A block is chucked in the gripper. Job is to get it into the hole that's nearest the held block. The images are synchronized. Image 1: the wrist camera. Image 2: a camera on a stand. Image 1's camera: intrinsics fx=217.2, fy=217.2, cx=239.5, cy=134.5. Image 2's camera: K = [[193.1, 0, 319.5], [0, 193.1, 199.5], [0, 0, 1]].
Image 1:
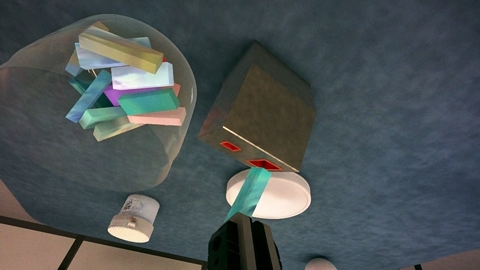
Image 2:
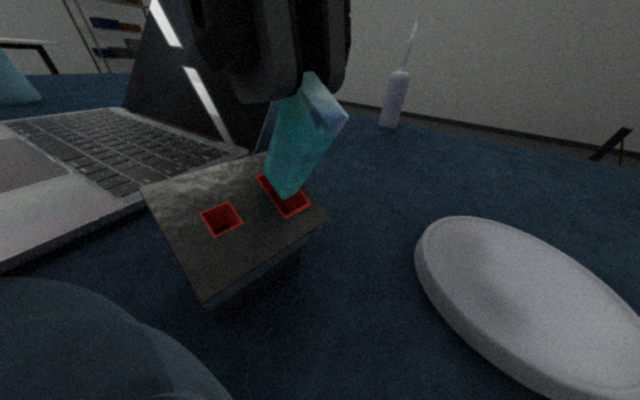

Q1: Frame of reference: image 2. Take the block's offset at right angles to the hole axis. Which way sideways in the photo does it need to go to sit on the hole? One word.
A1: right
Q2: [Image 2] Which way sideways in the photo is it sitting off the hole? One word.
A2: left
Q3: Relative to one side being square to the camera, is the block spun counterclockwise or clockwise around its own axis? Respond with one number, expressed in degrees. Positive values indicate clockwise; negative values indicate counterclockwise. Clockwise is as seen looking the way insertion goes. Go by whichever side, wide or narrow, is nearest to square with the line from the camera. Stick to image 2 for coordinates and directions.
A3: 33.3
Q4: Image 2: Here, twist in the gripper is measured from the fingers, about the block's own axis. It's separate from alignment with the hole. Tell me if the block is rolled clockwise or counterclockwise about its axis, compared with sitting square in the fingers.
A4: counterclockwise
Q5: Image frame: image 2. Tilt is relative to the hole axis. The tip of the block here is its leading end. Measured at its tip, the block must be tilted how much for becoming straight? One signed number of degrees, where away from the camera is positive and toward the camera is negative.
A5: -6.4°
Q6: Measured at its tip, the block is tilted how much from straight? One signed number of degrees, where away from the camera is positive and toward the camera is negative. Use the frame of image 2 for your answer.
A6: +6.4°
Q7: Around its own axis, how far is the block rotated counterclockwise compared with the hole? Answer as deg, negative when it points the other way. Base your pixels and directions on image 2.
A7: 2.6
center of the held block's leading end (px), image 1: [261, 169]
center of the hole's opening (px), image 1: [263, 165]
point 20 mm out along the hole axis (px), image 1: [252, 195]
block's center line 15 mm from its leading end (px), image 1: [250, 191]
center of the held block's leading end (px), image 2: [279, 182]
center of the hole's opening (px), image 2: [283, 190]
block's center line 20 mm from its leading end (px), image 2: [293, 153]
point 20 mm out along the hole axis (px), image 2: [297, 159]
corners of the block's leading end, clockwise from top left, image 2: [261, 171], [276, 165], [297, 192], [282, 201]
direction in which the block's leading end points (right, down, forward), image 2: [-0.39, 0.38, 0.84]
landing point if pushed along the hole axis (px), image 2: [277, 187]
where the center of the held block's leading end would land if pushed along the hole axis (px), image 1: [263, 164]
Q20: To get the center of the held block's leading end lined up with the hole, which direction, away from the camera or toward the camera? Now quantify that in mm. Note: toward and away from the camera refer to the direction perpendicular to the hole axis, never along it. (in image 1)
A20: 3 mm away
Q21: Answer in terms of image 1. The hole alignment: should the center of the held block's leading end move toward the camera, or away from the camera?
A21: away
